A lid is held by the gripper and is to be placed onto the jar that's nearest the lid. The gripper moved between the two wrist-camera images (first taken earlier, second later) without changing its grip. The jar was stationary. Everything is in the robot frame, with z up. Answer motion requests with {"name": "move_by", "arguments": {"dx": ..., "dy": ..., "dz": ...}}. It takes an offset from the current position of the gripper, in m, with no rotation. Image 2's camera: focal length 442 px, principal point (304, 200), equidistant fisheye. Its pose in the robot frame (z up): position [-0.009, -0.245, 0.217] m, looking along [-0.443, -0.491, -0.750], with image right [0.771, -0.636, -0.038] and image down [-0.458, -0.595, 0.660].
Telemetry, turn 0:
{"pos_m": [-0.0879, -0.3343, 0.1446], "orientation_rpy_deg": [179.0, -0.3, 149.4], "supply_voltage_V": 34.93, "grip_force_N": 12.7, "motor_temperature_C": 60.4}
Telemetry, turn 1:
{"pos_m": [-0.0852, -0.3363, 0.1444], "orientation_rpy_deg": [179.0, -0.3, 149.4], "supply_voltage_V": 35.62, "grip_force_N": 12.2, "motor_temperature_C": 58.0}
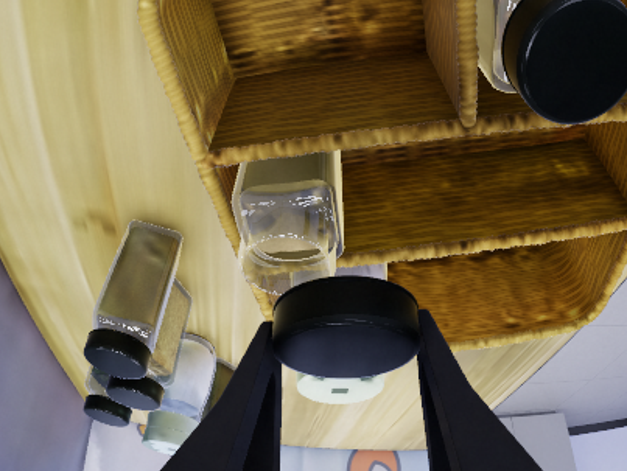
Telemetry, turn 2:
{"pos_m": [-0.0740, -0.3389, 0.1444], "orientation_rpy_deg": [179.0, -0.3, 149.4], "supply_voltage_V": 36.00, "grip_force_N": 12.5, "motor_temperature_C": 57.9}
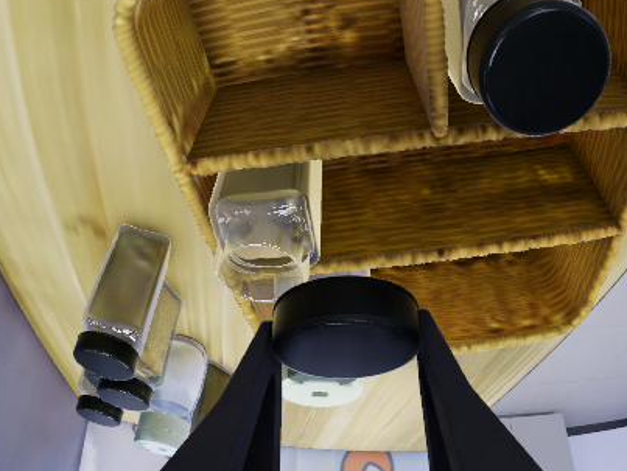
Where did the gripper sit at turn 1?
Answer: [-0.0852, -0.3363, 0.1444]
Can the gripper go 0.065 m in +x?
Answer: {"name": "move_by", "arguments": {"dx": 0.0650, "dy": 0.0000, "dz": 0.0000}}
